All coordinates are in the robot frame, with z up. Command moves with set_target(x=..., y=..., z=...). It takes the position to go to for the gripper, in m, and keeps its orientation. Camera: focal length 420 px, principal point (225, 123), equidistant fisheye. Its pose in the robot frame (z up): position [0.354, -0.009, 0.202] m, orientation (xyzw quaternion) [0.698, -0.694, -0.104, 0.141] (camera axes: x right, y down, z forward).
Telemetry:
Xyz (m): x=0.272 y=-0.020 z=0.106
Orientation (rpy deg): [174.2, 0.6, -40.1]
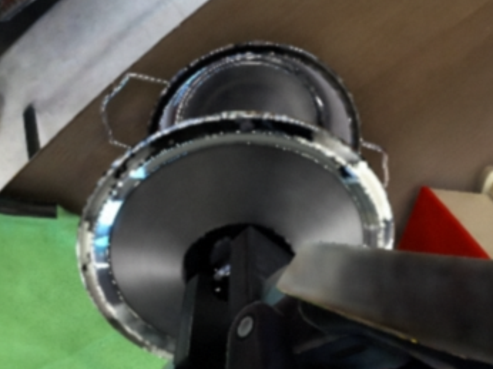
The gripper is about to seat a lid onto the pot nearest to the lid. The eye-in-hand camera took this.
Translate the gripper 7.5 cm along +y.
set_target(x=0.272, y=0.055, z=0.106)
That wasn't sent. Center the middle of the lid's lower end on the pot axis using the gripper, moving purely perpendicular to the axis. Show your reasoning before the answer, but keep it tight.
Now at x=0.272 y=-0.020 z=0.106
Move by x=0.007 y=-0.014 z=0.000
x: 0.272 + 0.007 = 0.279
y: -0.020 - 0.014 = -0.034
z: 0.106 + 0.000 = 0.106
So: set_target(x=0.279, y=-0.034, z=0.106)
